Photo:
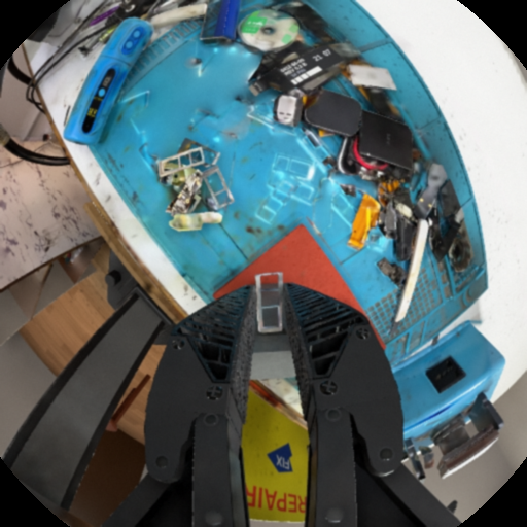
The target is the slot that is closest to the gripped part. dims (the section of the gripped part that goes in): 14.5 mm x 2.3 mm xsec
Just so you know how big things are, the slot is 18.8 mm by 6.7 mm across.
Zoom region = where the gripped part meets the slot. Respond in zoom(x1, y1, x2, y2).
zoom(210, 270, 320, 380)
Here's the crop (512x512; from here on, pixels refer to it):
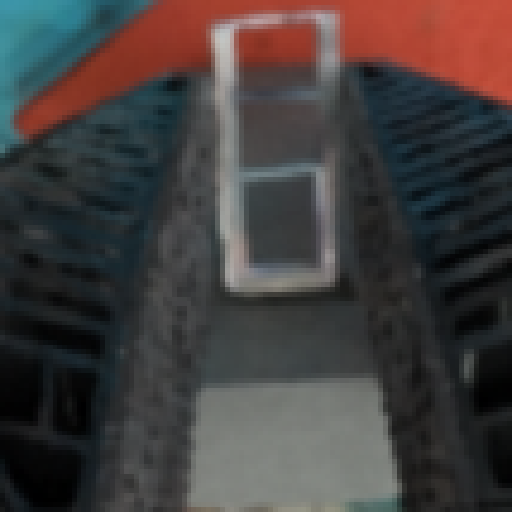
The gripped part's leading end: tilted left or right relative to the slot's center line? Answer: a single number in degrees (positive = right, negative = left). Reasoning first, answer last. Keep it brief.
Leading end at (281, 288)
30 mm back along its center line: (274, 69)
If it were straight, that would be at (276, 77)
The difference has a component of 0.9 px left
At about 8.85 px/mm, that's 0.9 / 8.85 = 0.1 mm
Its tail end leans asin(0.1 / 30) = 0° that way
Answer: 0
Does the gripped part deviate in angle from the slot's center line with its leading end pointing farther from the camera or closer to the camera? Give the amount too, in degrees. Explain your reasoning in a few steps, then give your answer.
If it were straight, the gripped part would be seen about 52° from end-on
It's seen about 56° from end-on
Its tail end leans 56 - 52 = 4° farther from the camera, so its leading end points closer to the camera
Answer: closer, 4 deg
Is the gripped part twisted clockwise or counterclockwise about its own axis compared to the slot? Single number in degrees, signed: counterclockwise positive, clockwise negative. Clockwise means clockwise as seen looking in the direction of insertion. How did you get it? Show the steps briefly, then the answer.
Across its leading end, its midline runs from (227, 291) to (334, 284)
Matched to the slot, that would run from (227, 290) to (334, 284)
So it's rolled about 2° counterclockwise
Answer: +2
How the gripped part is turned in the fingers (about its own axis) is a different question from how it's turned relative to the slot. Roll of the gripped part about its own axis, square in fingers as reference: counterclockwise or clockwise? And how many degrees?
counterclockwise, 4 deg
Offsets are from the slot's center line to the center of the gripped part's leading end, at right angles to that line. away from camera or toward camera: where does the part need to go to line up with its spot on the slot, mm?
away from camera, 2.3 mm
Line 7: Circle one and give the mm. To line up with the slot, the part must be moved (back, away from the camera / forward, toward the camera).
Back, away from the camera, 2.3 mm
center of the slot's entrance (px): (283, 289)
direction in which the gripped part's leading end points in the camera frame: [0.04, 0.96, 0.29]
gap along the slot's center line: 2.1 mm
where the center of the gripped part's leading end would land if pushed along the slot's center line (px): (281, 300)
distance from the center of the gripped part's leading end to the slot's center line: 2.3 mm
